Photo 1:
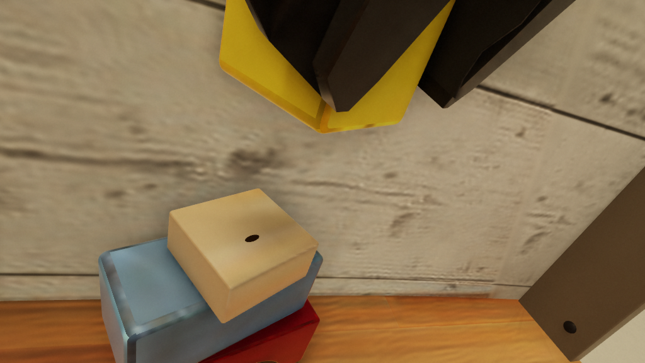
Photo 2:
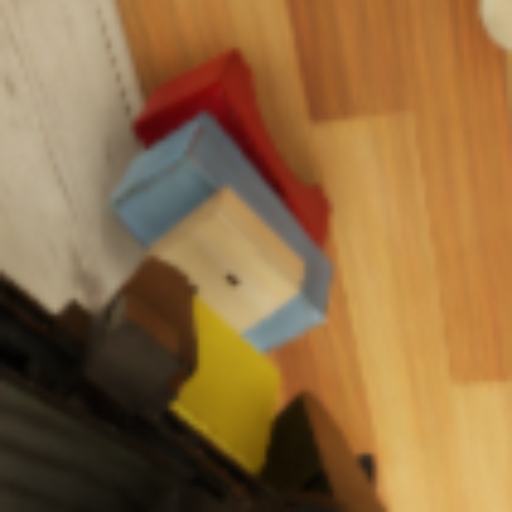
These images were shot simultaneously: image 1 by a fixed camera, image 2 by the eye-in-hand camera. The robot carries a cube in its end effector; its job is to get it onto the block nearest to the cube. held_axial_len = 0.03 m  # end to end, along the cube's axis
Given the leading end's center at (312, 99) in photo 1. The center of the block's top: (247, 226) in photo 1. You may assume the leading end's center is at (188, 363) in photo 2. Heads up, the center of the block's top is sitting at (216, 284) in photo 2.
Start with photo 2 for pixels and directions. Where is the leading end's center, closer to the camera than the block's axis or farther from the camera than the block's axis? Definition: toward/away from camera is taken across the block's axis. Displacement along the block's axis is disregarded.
closer
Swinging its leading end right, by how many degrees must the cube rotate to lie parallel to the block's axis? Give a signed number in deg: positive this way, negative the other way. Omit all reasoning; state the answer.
-1
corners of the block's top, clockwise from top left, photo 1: (167, 209), (259, 186), (321, 242), (230, 289)
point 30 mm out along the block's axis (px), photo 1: (271, 128)
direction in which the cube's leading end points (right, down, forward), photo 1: [-0.30, 0.83, 0.48]
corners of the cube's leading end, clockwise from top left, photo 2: (94, 355), (186, 282), (285, 372), (190, 436)
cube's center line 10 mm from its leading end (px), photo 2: (177, 394)
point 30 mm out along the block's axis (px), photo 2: (190, 360)
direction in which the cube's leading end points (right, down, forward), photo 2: [0.15, -0.51, 0.85]
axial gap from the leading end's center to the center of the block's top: 40 mm
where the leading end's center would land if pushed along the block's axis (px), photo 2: (224, 262)
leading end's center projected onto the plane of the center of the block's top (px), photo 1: (271, 237)
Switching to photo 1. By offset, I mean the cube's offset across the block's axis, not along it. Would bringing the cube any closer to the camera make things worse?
Yes
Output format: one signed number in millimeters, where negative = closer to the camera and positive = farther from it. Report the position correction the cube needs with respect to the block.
2
